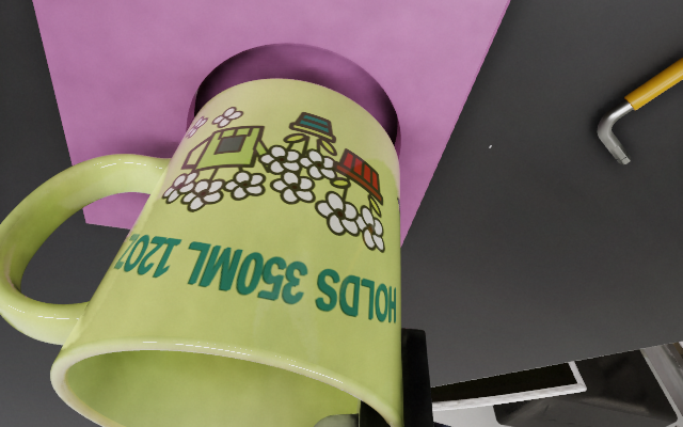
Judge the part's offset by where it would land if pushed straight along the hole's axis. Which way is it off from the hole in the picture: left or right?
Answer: Right

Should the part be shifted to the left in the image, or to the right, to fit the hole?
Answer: It should be shifted to the left.

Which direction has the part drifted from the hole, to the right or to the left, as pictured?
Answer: It has drifted to the right.

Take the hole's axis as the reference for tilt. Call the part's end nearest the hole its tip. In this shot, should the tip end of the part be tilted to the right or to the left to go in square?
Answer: It should be tilted to the left.

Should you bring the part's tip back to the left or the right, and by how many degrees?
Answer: The left, 5°

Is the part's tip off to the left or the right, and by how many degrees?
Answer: The right, 5°

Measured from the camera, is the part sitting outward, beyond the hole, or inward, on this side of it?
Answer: Outward

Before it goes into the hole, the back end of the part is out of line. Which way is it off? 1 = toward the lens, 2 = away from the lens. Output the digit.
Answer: 2

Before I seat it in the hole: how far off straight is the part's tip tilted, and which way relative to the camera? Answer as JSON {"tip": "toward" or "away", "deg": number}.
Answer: {"tip": "toward", "deg": 6}

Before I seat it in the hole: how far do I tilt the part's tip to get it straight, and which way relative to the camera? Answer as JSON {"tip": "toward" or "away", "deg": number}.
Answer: {"tip": "away", "deg": 6}
